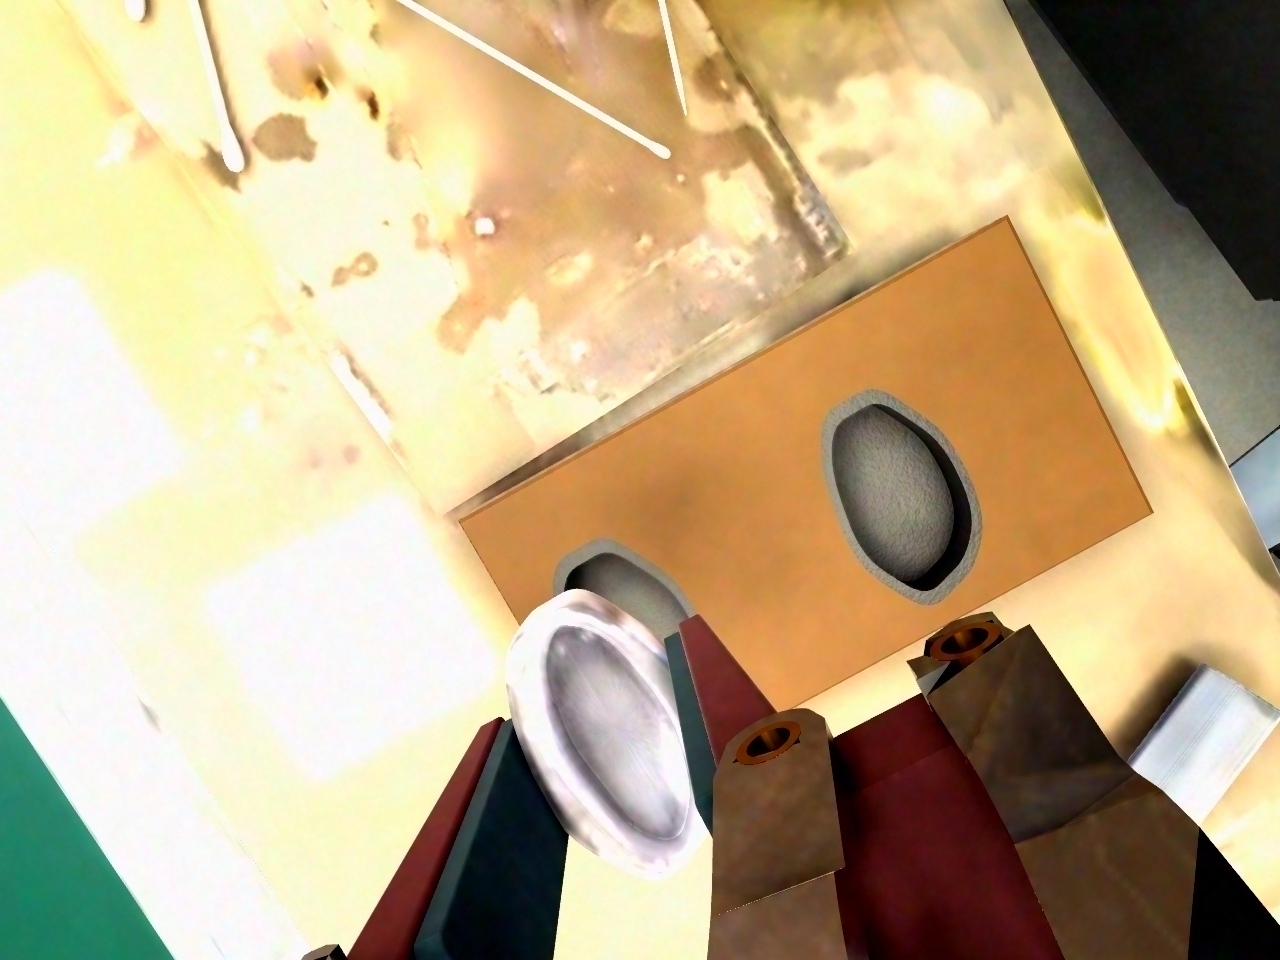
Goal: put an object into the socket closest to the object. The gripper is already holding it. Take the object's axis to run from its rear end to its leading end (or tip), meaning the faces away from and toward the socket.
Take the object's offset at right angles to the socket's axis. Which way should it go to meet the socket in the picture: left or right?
Right
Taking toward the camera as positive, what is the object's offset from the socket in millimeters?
6 mm
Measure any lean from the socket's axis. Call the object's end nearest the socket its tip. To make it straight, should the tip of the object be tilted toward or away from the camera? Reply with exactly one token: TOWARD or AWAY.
TOWARD
